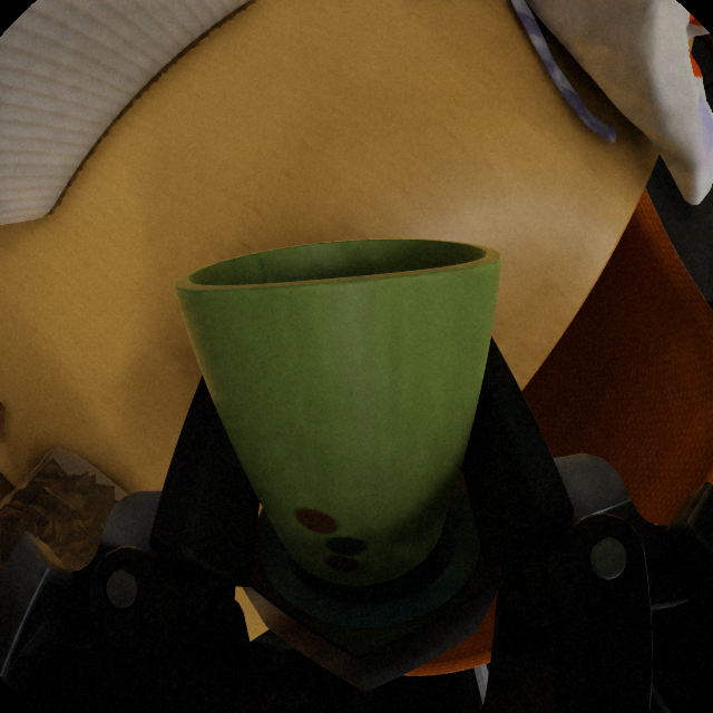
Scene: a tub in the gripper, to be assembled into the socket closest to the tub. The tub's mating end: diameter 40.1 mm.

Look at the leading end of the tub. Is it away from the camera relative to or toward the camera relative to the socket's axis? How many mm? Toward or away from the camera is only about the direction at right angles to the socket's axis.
Away, 0.1 mm

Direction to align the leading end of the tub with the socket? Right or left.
Right

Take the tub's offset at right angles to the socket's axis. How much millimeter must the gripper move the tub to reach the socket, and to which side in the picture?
1.7 mm to the right

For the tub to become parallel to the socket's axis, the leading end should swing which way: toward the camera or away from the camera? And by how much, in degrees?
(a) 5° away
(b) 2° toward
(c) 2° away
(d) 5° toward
d

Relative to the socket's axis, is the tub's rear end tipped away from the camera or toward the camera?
Toward
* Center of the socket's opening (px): [369, 528]
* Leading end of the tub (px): [360, 516]
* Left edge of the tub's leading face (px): [281, 519]
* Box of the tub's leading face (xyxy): [281, 463, 442, 587]
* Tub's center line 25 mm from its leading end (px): [352, 430]
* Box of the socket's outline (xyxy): [280, 473, 458, 603]
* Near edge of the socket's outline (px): [375, 604]
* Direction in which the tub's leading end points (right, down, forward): [0.07, 0.91, 0.41]
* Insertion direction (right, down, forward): [0.06, 0.94, 0.33]
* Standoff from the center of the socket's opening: 4.0 mm
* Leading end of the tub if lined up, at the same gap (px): [368, 516]
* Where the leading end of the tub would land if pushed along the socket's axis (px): [361, 528]
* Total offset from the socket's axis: 1.7 mm
